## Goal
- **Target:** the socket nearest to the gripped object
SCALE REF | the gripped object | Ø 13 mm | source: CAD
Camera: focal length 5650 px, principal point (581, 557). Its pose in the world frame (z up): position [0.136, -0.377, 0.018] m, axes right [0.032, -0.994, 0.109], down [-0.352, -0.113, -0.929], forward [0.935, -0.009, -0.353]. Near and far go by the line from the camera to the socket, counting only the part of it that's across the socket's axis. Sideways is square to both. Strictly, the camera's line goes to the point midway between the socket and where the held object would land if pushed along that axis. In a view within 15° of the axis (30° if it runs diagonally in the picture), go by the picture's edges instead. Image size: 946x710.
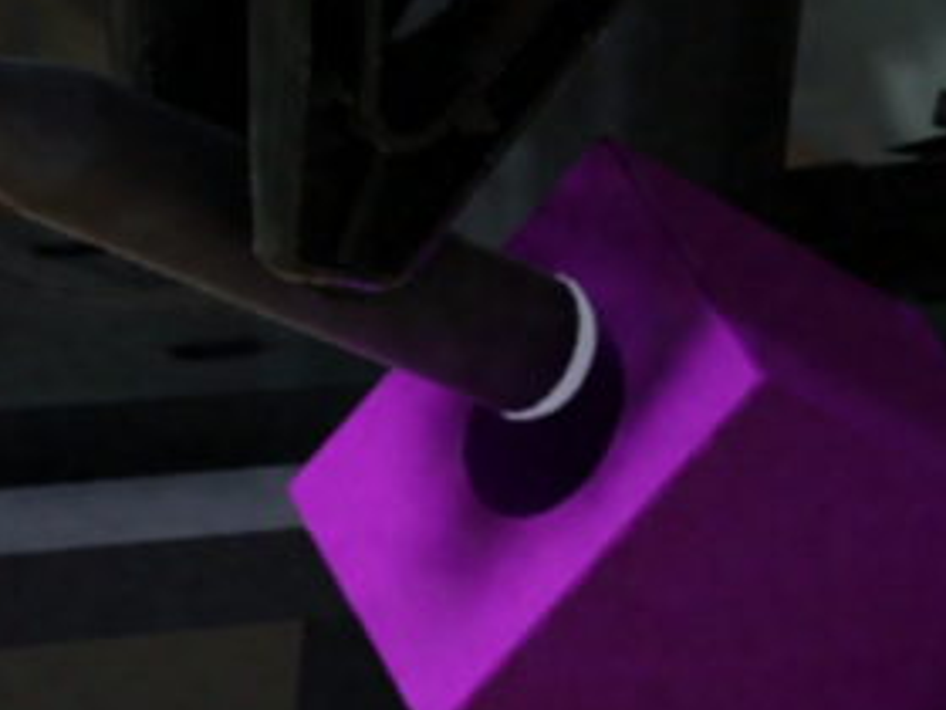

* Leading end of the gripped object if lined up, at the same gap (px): (533, 411)
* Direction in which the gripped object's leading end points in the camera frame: [0.70, 0.28, 0.66]
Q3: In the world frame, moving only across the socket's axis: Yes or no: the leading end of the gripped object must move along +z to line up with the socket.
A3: No
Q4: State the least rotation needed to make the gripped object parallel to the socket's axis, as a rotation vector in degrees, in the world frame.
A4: [3, 2, 1]
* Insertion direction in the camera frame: [0.66, 0.33, 0.68]
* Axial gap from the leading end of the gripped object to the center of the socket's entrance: 1.3 mm
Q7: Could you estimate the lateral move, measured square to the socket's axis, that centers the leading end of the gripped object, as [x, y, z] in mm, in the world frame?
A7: [-2.1, 1.5, -4.6]
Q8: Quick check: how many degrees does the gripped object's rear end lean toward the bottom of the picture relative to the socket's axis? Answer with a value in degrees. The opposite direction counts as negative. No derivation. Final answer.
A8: 3.7
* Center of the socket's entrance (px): (543, 416)
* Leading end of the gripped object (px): (556, 355)
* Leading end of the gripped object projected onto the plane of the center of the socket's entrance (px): (566, 361)
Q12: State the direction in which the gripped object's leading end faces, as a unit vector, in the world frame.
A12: [0.54, -0.74, -0.41]
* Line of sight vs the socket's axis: 48.4°
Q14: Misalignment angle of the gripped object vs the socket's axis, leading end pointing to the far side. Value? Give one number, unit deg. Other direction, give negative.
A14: -1.4
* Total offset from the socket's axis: 5.3 mm
